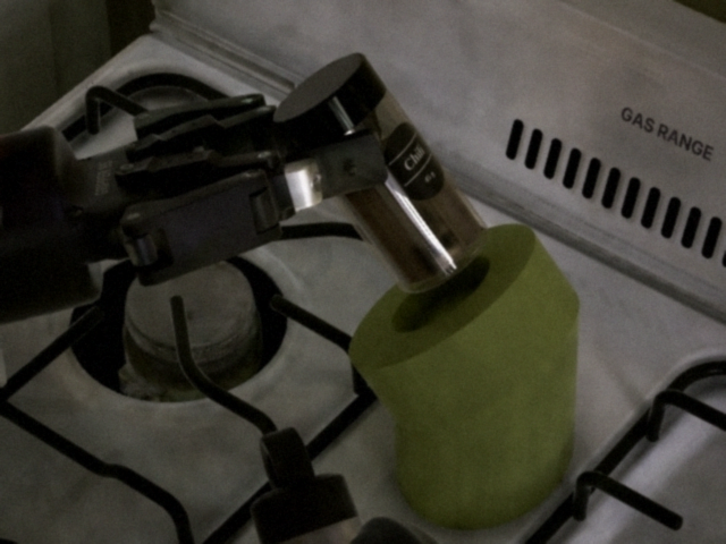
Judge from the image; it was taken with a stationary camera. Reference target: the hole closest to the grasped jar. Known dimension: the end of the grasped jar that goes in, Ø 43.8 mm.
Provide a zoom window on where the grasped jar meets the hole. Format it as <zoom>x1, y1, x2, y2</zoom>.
<zoom>280, 40, 640, 400</zoom>
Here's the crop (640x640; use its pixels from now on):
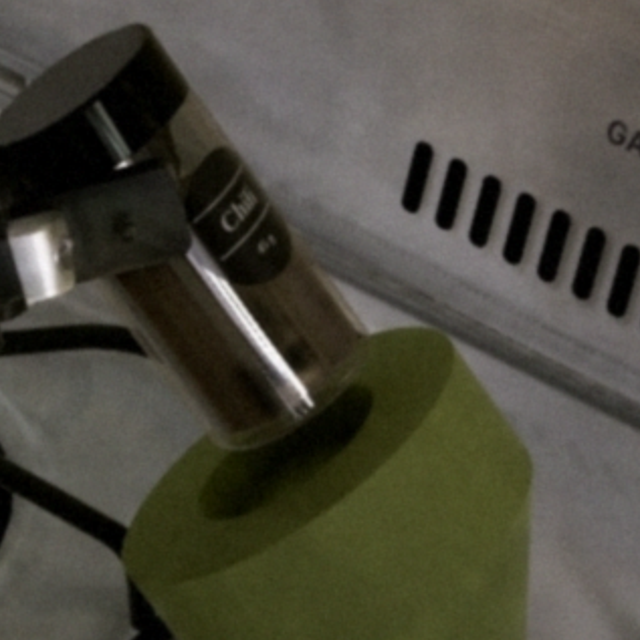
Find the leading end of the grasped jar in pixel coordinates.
(295, 393)
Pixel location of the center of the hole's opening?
(284, 451)
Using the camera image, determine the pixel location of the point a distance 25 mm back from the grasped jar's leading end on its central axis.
(234, 310)
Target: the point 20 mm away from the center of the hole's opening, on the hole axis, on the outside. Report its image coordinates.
(236, 385)
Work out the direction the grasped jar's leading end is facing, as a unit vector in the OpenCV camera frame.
[0.57, 0.76, 0.32]
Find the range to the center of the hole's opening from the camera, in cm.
107.1 cm
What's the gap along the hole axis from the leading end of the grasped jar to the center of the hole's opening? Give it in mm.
10.5 mm
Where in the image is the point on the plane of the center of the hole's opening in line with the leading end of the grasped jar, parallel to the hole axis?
(320, 428)
